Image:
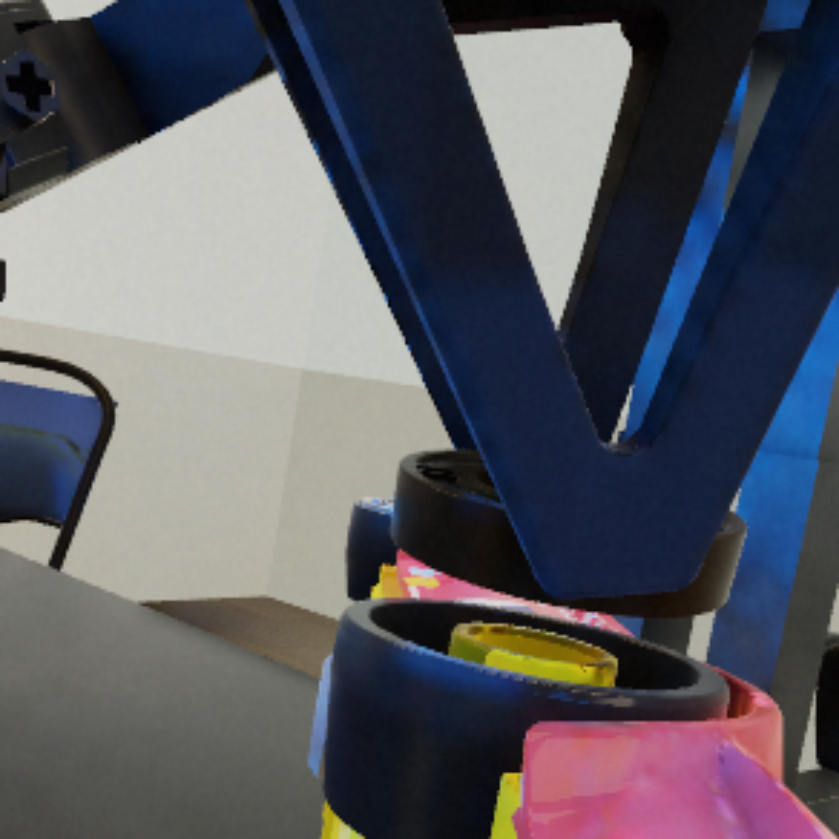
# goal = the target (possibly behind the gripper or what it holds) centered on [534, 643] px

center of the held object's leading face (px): (554, 560)
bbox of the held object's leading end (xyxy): [388, 514, 727, 619]
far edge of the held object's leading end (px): (560, 526)
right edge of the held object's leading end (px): (726, 595)
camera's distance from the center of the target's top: 14.5 cm
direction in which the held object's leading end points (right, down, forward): [-0.14, 0.96, 0.25]
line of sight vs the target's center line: 79°
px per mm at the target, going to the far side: 1.5
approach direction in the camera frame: [-0.16, 0.98, 0.12]
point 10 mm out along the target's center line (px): (549, 562)
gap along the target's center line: 11 mm
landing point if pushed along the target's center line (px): (536, 653)

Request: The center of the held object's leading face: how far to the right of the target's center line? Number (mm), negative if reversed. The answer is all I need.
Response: 0

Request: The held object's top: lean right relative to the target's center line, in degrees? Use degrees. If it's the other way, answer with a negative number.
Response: 1

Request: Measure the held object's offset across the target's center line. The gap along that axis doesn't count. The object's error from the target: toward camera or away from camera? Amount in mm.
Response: Toward camera, 6 mm.

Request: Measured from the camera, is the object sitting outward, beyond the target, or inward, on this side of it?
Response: Inward

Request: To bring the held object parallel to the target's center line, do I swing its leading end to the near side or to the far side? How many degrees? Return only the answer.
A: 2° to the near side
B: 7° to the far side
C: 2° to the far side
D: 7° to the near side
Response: D

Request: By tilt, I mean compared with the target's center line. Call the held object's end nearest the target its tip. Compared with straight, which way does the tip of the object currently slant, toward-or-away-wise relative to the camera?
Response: Away from the camera
